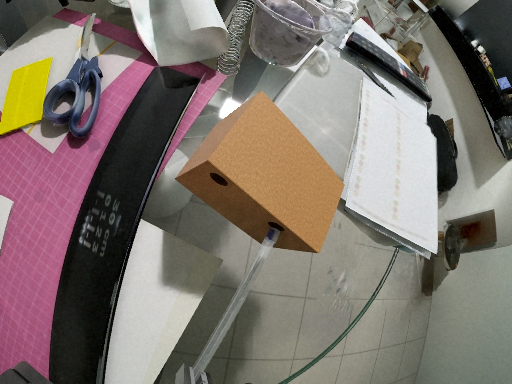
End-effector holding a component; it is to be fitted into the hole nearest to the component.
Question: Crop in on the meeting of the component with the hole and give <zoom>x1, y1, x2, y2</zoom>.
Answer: <zoom>210, 190, 310, 290</zoom>
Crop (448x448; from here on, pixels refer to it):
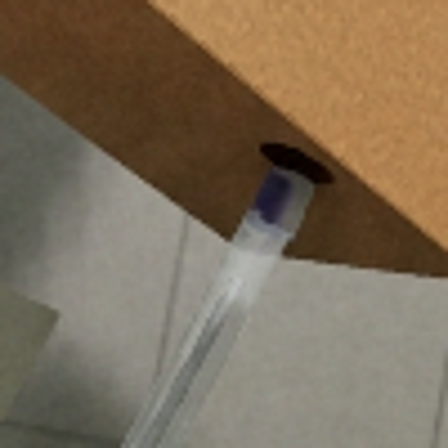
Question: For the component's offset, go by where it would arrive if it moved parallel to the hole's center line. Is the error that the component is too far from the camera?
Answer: Yes
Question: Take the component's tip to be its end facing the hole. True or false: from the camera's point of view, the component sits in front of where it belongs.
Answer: False
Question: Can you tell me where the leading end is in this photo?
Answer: (292, 177)
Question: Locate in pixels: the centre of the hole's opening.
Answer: (297, 164)
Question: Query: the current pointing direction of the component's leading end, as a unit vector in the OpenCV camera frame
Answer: [0.45, -0.79, 0.42]
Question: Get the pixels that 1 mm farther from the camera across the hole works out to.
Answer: 2.2
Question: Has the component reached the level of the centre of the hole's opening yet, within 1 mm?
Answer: Yes
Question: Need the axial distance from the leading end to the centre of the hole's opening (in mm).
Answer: 0.0 mm
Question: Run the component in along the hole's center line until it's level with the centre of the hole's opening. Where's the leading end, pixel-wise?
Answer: (292, 177)
